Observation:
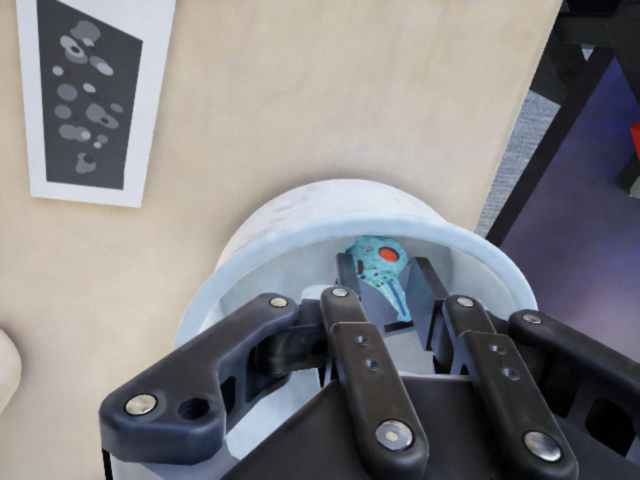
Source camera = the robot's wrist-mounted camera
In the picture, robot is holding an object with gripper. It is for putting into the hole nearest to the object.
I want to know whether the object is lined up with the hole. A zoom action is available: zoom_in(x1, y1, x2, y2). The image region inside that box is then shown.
zoom_in(330, 210, 510, 390)
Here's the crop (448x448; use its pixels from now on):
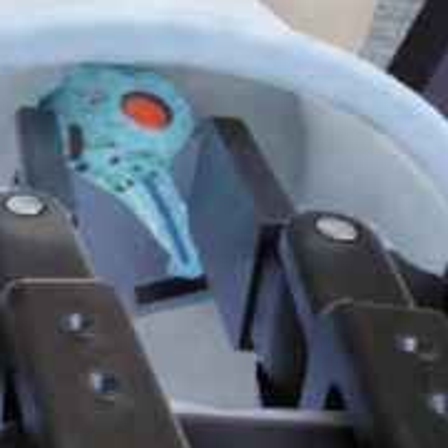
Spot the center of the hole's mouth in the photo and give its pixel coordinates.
(187, 284)
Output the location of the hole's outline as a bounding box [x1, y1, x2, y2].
[133, 261, 243, 306]
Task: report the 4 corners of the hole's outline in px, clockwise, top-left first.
(133, 287), (238, 261), (243, 280), (136, 306)
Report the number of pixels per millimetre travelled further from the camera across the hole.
3.9
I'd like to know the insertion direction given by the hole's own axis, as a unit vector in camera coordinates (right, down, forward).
[0.36, 0.79, 0.49]
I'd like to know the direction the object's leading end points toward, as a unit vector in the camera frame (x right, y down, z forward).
[0.46, 0.71, 0.53]
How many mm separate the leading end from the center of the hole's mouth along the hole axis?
1 mm
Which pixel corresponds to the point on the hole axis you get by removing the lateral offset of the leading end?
(185, 279)
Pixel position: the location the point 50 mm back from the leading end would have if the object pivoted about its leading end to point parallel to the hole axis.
(120, 64)
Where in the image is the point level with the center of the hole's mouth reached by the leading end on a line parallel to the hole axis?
(199, 280)
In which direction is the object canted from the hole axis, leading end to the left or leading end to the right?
Right
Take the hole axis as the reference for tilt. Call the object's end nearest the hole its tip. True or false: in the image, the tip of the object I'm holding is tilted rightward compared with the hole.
True
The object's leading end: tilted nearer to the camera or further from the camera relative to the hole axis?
Further
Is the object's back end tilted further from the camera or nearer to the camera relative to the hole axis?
Nearer
